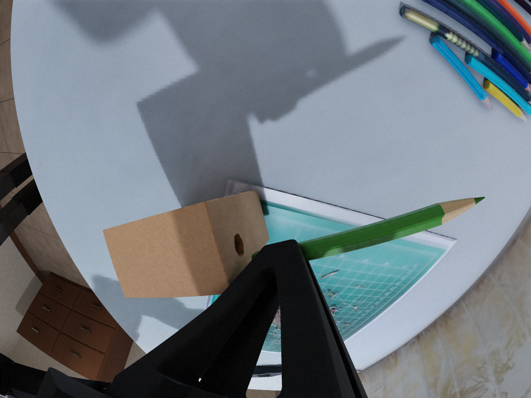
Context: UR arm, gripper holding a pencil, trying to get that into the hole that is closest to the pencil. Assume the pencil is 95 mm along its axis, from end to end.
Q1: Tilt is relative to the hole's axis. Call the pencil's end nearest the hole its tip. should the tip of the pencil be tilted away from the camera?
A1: no

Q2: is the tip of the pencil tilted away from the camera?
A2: yes

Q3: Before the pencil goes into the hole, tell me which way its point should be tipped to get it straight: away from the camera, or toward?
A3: Toward

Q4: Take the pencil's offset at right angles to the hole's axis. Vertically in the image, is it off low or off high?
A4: Low

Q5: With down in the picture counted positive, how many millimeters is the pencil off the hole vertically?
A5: 8 mm

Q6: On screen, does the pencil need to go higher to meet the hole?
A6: Yes
